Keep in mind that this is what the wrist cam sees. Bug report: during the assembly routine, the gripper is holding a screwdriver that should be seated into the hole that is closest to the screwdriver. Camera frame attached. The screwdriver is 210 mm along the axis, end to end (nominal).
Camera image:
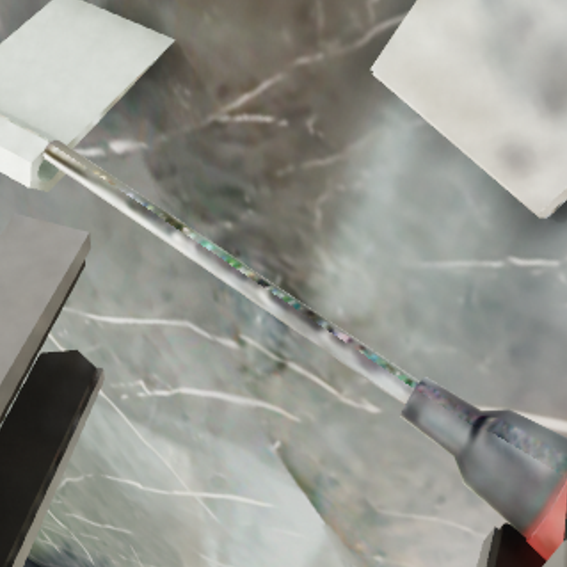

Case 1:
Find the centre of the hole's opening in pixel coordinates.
x=49, y=168
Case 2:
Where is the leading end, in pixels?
x=50, y=148
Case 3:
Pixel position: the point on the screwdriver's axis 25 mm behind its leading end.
x=131, y=204
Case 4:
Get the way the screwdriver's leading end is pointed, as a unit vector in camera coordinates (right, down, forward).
[-0.79, -0.51, 0.33]
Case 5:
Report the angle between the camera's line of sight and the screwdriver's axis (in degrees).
54
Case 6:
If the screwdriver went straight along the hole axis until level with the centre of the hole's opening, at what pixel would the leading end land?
x=44, y=145
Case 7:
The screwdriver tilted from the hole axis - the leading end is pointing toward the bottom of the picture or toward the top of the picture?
up
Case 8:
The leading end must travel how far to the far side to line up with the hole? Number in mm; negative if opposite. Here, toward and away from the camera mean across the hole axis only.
5.3
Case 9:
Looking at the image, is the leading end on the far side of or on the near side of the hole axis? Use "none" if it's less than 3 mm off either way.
near side
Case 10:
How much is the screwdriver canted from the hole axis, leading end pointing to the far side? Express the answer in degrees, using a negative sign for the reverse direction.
-3
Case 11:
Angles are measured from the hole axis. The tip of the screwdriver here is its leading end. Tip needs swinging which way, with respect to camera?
Away from the camera.
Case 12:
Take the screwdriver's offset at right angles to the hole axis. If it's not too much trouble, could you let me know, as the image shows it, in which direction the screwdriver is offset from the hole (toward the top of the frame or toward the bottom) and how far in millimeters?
Toward the top of the frame, 4.1 mm
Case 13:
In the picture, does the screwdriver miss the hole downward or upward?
It misses upward in the picture.
